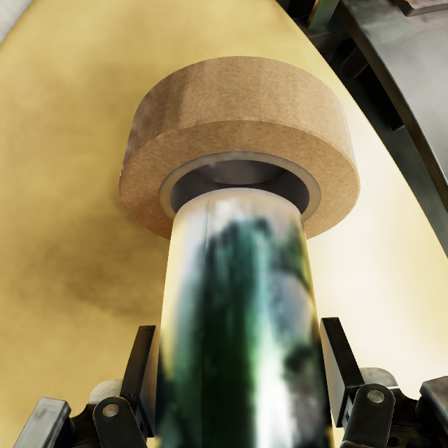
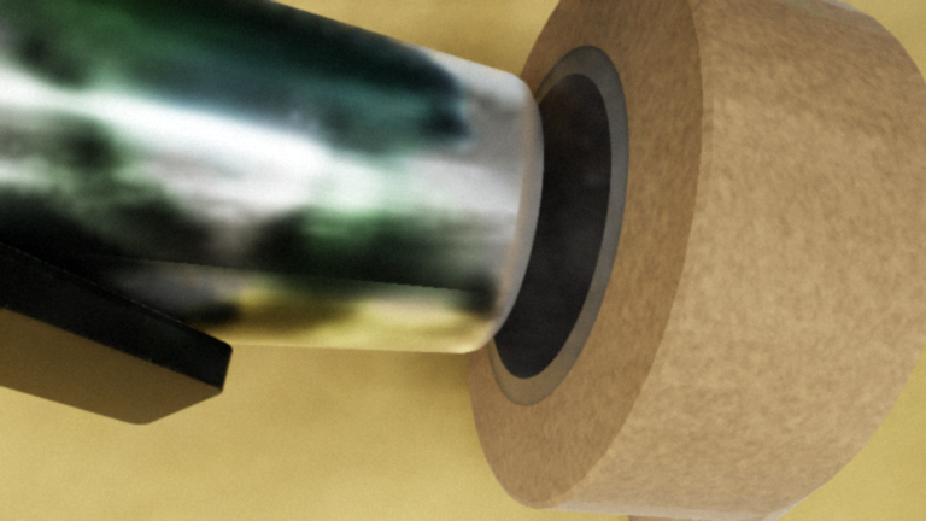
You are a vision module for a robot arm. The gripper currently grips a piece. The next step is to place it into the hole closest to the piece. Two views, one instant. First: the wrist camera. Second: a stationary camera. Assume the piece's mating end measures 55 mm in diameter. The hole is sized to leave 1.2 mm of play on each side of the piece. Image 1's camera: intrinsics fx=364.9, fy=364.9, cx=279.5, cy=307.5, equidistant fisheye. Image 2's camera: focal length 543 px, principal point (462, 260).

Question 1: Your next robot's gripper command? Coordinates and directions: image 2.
It's lined up and straight, so guide it straight in.
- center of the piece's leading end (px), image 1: (238, 218)
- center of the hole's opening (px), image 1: (239, 202)
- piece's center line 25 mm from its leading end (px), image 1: (238, 276)
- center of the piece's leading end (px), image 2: (499, 218)
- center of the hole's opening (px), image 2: (535, 227)
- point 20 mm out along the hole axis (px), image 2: (434, 208)
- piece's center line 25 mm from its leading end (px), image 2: (367, 196)
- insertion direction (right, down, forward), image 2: [0.96, 0.16, 0.22]
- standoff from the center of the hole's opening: 7.2 mm
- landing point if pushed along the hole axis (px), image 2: (535, 225)
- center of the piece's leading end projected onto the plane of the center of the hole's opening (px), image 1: (238, 202)
